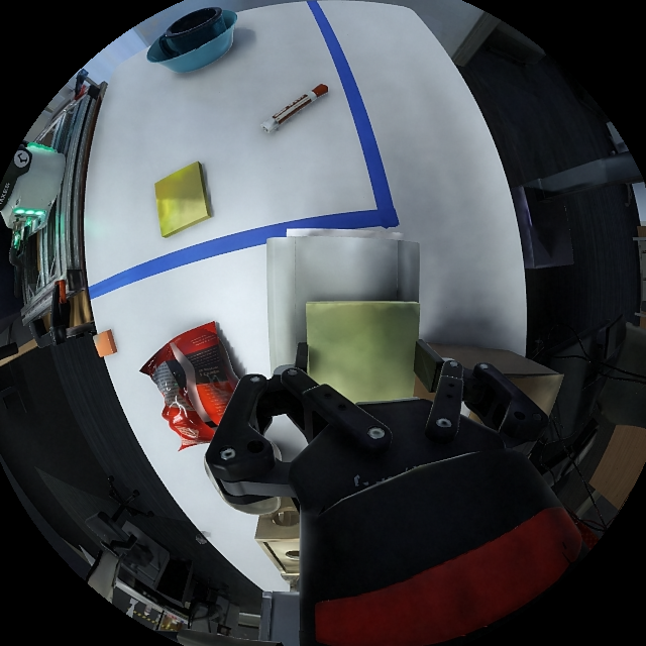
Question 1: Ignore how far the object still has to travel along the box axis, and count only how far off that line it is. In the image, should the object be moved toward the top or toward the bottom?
Top
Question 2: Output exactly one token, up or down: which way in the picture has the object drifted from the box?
down
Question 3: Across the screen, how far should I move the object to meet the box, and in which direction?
11.6 mm to the left
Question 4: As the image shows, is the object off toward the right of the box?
Yes
